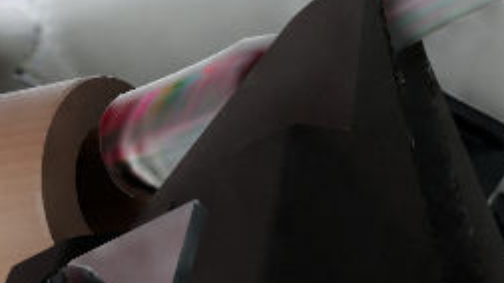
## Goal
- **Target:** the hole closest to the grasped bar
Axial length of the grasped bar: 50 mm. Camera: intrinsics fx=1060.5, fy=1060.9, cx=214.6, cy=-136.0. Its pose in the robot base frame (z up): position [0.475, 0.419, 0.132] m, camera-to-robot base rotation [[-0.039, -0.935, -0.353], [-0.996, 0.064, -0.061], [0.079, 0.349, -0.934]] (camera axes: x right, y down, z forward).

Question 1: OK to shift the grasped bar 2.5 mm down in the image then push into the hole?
Not yet. Tilt the grasped bar's back end 13° down in the image, pivoting on its leading end. Then make that move, and push it straight in.
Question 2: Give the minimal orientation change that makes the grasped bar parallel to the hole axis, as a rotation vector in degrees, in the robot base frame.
[-5, -8, -9]
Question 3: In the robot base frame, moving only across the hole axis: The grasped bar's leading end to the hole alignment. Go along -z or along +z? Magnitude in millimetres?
+z, 1.3 mm
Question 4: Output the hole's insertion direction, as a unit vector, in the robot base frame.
[-0.39, 0.80, -0.45]
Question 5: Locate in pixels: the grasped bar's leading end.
(128, 151)
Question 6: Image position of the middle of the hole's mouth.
(114, 182)
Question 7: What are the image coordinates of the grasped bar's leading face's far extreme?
(160, 147)
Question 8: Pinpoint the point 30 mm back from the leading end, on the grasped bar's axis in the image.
(405, 21)
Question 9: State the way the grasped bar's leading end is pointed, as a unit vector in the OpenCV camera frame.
[-0.76, 0.46, 0.45]
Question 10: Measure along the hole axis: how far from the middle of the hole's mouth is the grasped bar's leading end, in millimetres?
2.3 mm
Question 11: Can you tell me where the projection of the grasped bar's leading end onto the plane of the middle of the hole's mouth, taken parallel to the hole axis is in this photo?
(109, 154)
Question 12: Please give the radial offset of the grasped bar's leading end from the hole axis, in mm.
2.5 mm
